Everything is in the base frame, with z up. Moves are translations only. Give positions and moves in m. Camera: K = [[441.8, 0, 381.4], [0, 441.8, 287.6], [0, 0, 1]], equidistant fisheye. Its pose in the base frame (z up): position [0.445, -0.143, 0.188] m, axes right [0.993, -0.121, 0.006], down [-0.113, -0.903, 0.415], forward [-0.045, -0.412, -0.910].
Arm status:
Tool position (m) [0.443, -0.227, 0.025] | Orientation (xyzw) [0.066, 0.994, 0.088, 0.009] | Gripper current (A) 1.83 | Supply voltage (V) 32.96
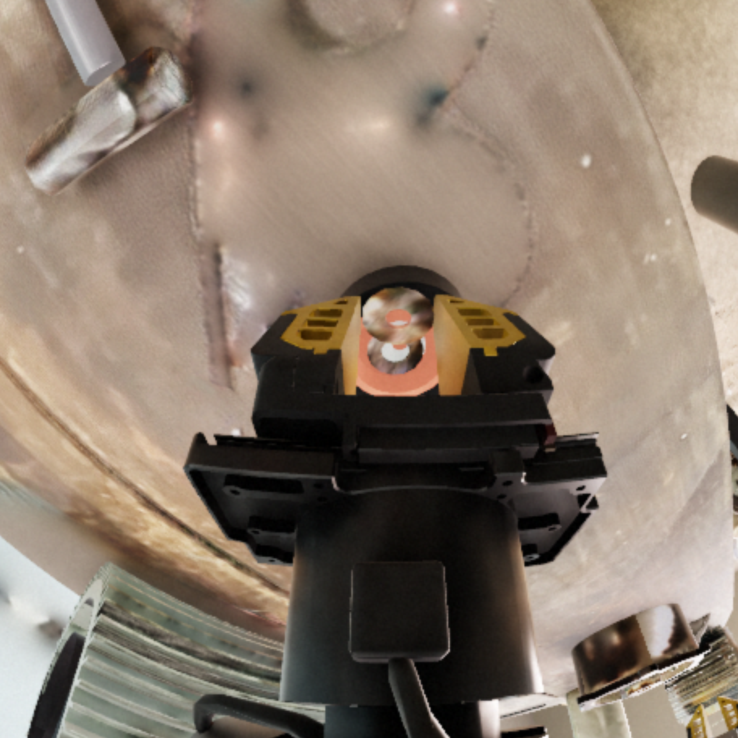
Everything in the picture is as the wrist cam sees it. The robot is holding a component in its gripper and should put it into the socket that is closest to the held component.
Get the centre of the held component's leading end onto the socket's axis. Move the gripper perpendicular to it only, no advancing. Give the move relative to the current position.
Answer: [-0.001, -0.022, 0.000]
